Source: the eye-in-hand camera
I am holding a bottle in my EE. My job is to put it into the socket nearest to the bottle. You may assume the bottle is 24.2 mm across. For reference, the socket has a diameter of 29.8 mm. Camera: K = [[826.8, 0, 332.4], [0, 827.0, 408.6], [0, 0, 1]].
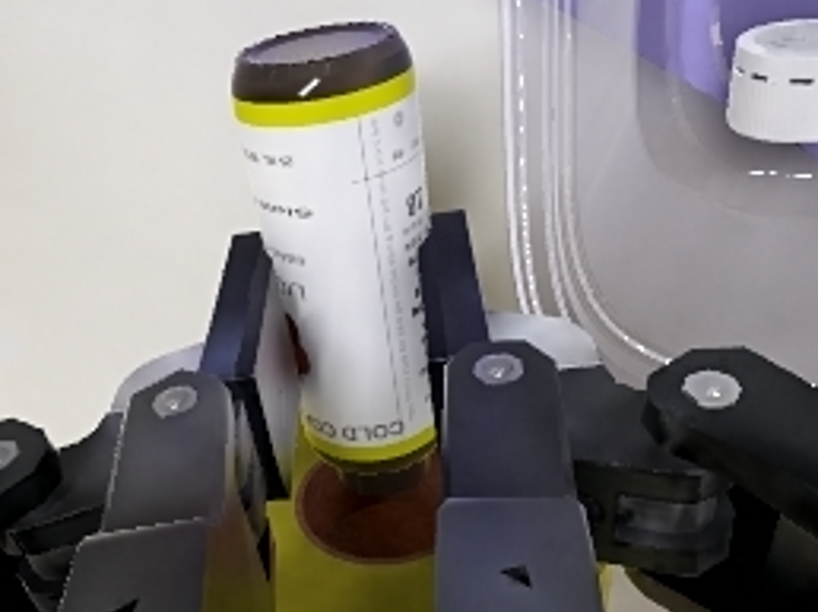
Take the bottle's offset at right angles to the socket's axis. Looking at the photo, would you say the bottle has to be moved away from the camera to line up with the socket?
No

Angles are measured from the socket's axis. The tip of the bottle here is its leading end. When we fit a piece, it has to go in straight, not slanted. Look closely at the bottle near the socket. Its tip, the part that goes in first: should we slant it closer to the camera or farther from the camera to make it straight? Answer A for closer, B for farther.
B
